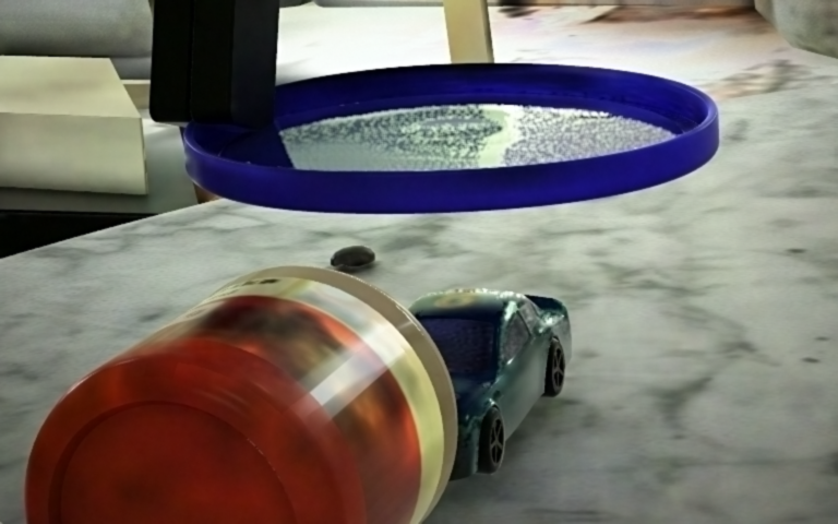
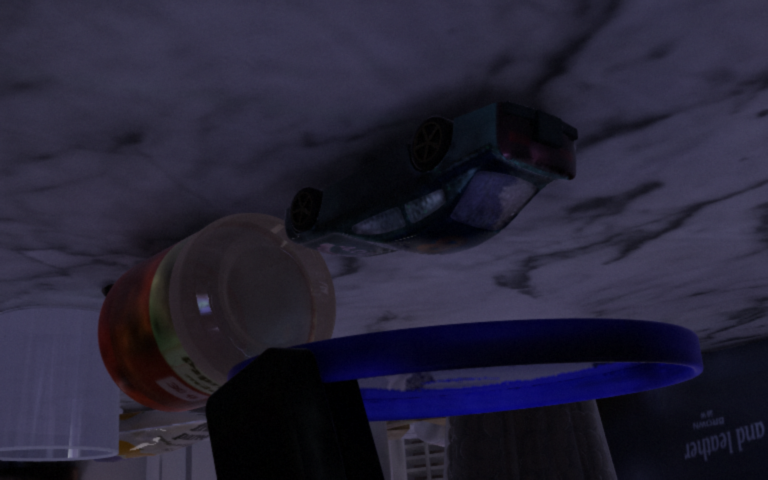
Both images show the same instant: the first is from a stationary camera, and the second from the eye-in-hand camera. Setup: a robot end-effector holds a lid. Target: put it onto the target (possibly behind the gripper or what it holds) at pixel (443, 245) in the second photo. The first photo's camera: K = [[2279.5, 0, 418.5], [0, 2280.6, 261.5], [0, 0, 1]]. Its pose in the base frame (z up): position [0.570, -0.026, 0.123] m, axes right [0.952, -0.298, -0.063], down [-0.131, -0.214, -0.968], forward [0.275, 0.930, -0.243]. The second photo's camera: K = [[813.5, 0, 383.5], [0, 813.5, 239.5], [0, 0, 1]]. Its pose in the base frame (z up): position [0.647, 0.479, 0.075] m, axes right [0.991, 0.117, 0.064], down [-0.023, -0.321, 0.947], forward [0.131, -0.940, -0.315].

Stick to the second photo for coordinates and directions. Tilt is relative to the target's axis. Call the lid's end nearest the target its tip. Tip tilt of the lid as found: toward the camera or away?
As found, the tip is tilted 2° toward the camera.
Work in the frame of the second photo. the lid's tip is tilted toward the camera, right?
yes
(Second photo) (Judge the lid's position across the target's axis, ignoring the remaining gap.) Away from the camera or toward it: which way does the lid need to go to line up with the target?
away
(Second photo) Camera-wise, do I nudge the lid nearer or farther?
farther
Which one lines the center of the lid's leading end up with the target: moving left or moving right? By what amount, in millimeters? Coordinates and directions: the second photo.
0.7 mm left
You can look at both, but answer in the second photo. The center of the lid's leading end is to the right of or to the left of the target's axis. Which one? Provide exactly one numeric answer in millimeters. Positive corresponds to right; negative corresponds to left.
0.7
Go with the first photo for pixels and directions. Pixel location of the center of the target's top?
[461, 297]
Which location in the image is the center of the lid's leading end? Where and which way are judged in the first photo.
[451, 155]
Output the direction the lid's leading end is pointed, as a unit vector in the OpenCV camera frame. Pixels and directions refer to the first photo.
[0.05, 0.96, 0.27]
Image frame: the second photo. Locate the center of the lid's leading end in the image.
[457, 360]
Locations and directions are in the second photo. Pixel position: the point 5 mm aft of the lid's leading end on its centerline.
[460, 386]
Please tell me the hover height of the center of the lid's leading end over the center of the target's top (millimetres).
23.9
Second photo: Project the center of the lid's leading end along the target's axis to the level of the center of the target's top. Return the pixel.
[446, 242]
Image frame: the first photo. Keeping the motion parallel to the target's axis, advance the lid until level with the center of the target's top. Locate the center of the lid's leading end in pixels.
[460, 295]
